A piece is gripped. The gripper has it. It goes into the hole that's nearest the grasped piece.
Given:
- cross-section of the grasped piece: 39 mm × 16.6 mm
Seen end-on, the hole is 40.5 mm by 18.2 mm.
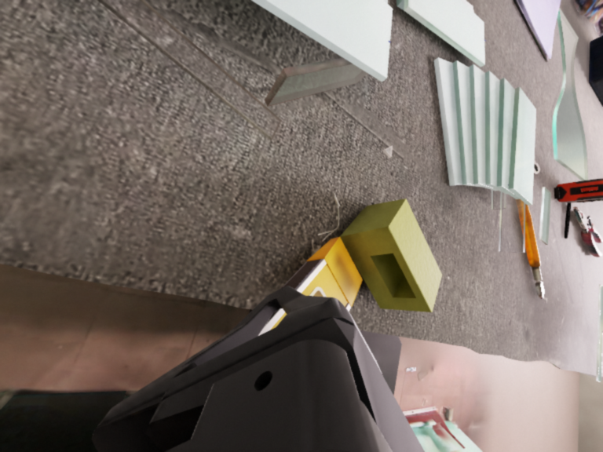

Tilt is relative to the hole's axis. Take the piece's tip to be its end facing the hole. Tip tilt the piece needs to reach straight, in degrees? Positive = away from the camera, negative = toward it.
-4.4°

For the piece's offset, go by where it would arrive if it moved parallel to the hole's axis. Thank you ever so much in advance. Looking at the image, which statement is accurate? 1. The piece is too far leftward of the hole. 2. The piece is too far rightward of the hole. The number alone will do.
1

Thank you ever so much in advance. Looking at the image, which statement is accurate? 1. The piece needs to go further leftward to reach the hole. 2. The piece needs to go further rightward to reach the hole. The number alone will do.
2

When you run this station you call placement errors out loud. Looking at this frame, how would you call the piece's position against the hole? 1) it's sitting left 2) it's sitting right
1
